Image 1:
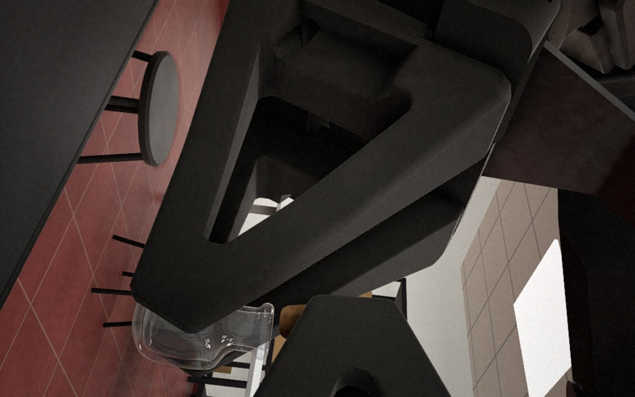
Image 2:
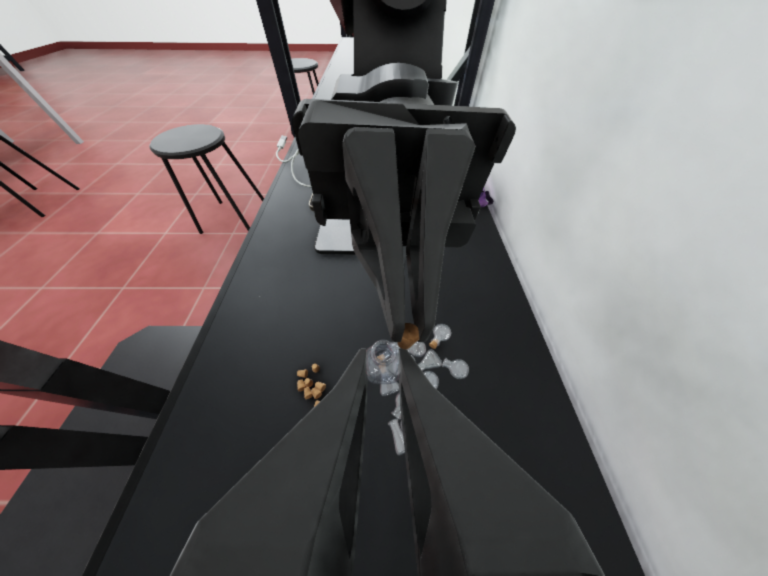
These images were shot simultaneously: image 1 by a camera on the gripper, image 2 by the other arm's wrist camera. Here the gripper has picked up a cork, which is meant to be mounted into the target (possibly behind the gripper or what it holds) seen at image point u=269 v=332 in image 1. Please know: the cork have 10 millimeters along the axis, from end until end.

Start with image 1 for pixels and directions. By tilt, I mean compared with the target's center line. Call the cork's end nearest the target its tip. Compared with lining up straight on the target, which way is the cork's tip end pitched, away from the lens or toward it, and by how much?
Away from the lens, 14°
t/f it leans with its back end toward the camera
true
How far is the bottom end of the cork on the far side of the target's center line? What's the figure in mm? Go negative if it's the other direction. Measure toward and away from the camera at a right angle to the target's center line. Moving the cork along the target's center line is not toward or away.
-7.8
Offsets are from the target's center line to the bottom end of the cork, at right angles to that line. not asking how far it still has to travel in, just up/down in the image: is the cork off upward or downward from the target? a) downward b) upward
b
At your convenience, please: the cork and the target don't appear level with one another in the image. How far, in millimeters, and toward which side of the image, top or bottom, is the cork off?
Toward the top, 2.2 mm
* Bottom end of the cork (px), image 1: (281, 321)
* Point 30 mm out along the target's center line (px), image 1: (428, 350)
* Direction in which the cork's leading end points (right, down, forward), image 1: [-0.97, -0.06, 0.22]
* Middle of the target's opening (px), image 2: (383, 351)
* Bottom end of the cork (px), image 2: (403, 344)
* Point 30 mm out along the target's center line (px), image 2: (384, 313)
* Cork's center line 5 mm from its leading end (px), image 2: (407, 337)
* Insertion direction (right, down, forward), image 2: [-0.01, 0.58, 0.81]
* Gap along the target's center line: 2.0 mm
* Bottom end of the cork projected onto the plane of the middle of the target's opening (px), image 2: (403, 346)
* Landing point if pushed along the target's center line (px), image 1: (269, 319)
